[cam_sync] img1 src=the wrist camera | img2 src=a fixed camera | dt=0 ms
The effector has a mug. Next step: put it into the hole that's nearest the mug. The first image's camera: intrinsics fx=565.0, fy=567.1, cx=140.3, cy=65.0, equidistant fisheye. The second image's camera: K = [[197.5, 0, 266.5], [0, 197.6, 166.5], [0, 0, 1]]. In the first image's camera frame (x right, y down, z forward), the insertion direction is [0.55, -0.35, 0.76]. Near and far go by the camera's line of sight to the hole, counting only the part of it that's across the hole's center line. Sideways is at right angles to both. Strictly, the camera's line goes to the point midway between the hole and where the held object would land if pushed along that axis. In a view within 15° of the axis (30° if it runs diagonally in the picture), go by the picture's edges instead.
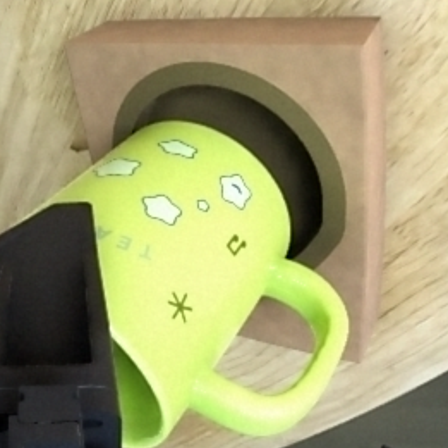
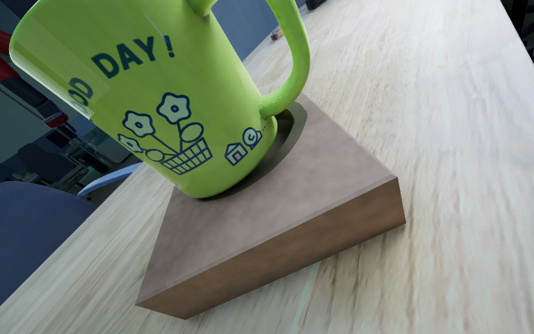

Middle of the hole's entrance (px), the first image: x=220, y=185
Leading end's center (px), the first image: x=200, y=207
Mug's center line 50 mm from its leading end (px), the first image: x=133, y=280
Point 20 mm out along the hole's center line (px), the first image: x=197, y=211
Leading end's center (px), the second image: x=229, y=152
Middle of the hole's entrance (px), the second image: x=241, y=142
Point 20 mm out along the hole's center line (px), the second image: x=226, y=122
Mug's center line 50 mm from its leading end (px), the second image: x=178, y=94
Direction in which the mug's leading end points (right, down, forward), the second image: [0.50, 0.65, 0.57]
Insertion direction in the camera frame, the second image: [0.49, 0.66, 0.57]
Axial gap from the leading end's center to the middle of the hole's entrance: 3.1 mm
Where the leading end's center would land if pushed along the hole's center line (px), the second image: x=232, y=155
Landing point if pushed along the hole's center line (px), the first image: x=203, y=203
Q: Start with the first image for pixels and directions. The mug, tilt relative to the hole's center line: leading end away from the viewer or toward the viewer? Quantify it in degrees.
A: Toward, 1°
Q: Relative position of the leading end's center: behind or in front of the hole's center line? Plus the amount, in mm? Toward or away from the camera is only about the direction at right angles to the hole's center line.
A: Behind, 14.1 mm
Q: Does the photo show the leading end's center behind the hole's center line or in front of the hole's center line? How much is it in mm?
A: Behind, 14.1 mm
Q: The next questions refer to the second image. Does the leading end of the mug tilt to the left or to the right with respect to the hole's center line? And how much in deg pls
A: Right, 1°
